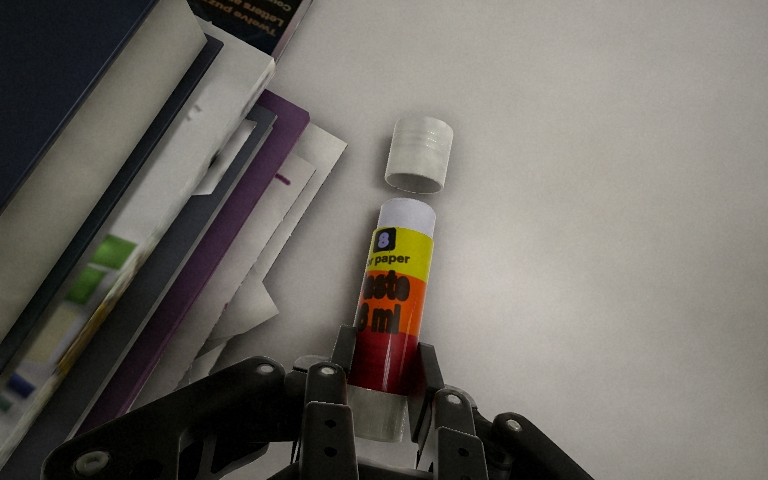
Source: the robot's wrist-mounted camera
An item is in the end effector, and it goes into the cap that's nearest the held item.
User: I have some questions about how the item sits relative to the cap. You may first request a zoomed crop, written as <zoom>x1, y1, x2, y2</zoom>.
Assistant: <zoom>280, 110, 590, 420</zoom>
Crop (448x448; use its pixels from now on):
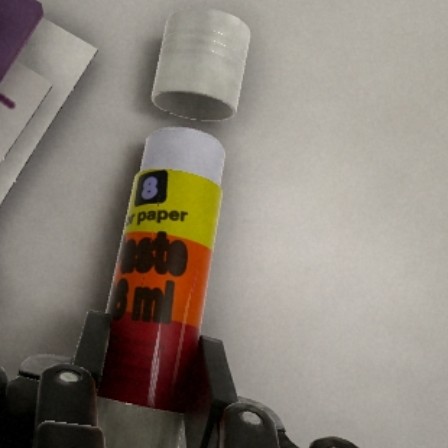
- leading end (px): [186, 142]
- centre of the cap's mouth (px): [193, 106]
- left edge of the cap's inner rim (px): [153, 99]
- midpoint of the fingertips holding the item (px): [147, 353]
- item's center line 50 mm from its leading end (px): [159, 288]
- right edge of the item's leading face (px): [222, 148]
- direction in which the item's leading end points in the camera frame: [0.19, -0.93, 0.31]
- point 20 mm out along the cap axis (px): [182, 163]
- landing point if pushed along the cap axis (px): [193, 108]

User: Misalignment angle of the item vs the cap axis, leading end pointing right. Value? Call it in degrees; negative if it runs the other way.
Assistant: -0.2

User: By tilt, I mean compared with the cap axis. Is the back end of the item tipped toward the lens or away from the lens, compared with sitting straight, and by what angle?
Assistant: Toward the lens, 8.5°

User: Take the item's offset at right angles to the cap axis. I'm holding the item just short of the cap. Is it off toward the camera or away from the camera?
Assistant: It's off away from the camera.

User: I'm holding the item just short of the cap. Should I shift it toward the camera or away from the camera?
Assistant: I should shift it toward the camera.
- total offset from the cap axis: 2.4 mm
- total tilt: 8.5°
